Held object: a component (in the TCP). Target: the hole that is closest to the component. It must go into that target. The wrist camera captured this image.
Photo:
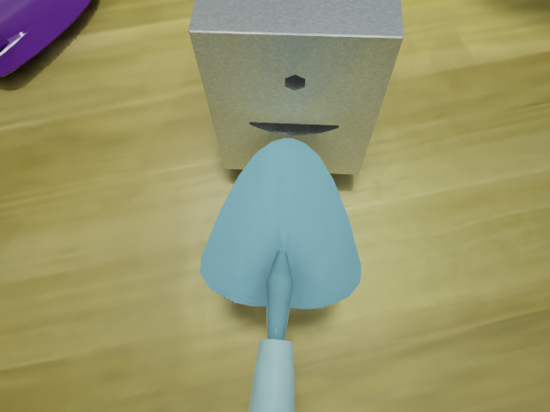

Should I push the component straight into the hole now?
Not yet. Move the component 2.6 mm right and 2.2 mm to the far side. Then guide it straight in.
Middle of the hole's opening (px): (293, 129)
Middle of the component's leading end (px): (288, 138)
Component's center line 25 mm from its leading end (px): (286, 179)
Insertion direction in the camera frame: [0.06, -0.91, 0.42]
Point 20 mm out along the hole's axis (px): (291, 161)
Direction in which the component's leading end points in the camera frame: [0.06, -0.91, 0.42]
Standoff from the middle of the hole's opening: 7.5 mm
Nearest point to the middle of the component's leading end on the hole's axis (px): (293, 141)
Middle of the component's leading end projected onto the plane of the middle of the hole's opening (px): (289, 127)
